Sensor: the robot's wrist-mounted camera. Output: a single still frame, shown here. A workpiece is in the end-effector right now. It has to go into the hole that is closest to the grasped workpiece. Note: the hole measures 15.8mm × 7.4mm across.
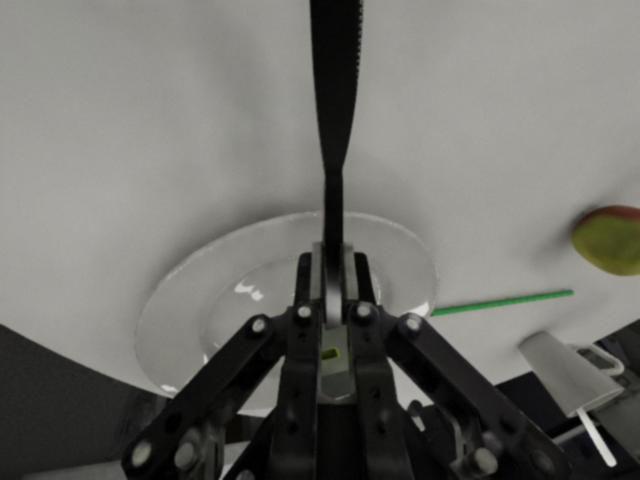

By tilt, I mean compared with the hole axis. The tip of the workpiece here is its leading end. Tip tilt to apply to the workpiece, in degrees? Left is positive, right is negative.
+7°
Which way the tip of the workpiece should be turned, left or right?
It should be turned to the left.
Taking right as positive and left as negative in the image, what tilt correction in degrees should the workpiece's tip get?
-7°
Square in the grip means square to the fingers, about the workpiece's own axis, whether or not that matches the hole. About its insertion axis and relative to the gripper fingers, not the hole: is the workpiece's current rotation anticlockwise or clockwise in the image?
anticlockwise
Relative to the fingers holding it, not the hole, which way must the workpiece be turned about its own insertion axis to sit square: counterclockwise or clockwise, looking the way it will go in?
Clockwise
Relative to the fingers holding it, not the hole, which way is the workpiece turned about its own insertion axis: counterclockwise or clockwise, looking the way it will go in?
Counterclockwise
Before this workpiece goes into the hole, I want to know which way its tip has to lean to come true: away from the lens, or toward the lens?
Toward the lens
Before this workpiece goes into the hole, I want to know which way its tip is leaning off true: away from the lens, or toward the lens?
Away from the lens
